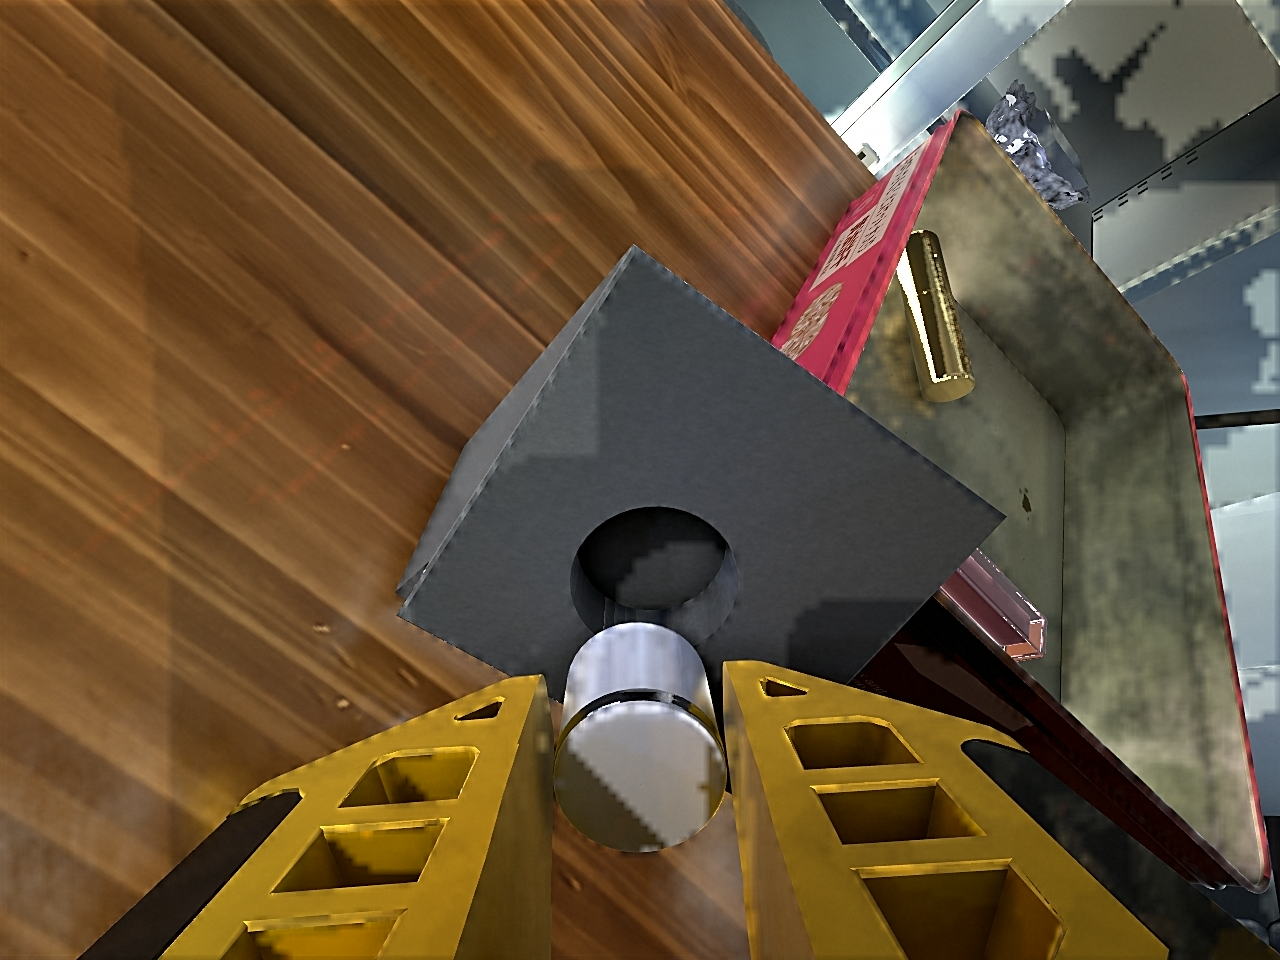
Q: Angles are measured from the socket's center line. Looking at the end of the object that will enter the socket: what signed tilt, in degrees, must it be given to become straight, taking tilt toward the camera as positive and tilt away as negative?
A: 5°
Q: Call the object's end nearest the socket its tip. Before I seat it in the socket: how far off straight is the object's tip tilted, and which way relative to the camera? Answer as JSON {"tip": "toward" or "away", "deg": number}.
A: {"tip": "away", "deg": 5}
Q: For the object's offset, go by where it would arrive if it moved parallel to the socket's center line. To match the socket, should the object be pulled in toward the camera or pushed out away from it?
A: Pulled in
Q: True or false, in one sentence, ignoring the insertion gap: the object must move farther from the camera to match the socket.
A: False, it must not move farther from the camera.
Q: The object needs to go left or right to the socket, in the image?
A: Right
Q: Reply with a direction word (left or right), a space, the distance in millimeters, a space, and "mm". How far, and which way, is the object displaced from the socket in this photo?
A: left 3.3 mm
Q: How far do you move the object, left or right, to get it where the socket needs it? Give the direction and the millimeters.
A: 3.3 mm right
